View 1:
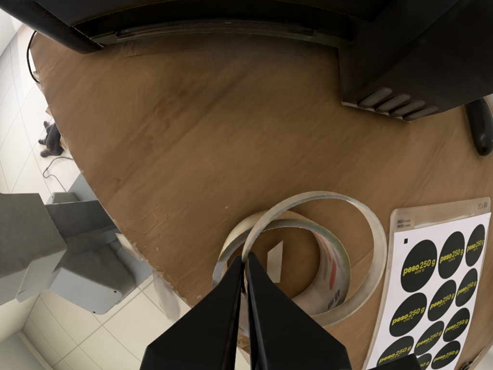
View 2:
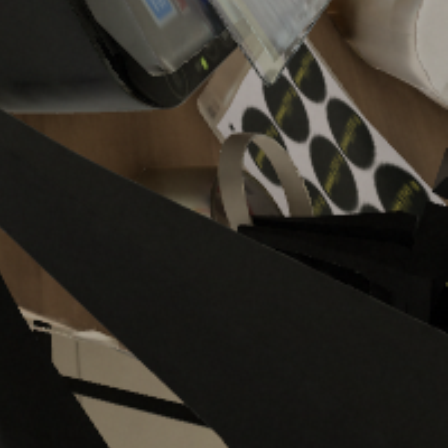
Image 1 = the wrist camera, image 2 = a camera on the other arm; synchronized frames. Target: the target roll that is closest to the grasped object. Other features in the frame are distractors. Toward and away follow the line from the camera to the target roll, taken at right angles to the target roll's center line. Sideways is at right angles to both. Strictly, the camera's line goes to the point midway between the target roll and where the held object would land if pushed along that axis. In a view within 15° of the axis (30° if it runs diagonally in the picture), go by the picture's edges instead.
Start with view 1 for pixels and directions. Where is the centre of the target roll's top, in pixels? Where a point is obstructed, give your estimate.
(284, 289)
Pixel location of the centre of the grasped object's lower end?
(314, 263)
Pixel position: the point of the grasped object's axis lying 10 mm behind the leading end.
(319, 271)
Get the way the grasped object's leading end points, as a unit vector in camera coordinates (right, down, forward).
[0.01, -0.09, 1.00]
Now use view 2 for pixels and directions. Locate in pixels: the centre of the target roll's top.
(257, 239)
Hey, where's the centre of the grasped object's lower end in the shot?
(256, 200)
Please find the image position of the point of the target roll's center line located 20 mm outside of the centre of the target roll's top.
(294, 242)
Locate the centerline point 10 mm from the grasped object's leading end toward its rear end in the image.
(274, 202)
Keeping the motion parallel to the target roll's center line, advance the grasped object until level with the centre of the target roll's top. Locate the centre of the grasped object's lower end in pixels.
(247, 199)
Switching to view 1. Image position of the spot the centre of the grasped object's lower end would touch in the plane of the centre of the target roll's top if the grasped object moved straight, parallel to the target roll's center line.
(312, 260)
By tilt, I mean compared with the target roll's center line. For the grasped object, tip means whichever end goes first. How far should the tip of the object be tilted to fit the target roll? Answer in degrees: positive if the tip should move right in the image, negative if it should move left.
-3.3°
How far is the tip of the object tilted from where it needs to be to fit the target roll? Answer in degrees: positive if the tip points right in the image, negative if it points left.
+3.3°
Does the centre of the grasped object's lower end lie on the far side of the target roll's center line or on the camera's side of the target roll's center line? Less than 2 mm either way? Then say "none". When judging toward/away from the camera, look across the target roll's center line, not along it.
Camera's side
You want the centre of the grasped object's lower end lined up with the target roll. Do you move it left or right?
Left
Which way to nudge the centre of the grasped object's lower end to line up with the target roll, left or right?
Left
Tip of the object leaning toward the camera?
Yes
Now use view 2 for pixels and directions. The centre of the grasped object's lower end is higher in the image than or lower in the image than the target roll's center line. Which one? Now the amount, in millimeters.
24 mm higher
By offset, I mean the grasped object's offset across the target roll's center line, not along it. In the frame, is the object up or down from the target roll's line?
It's up from the line in the frame.
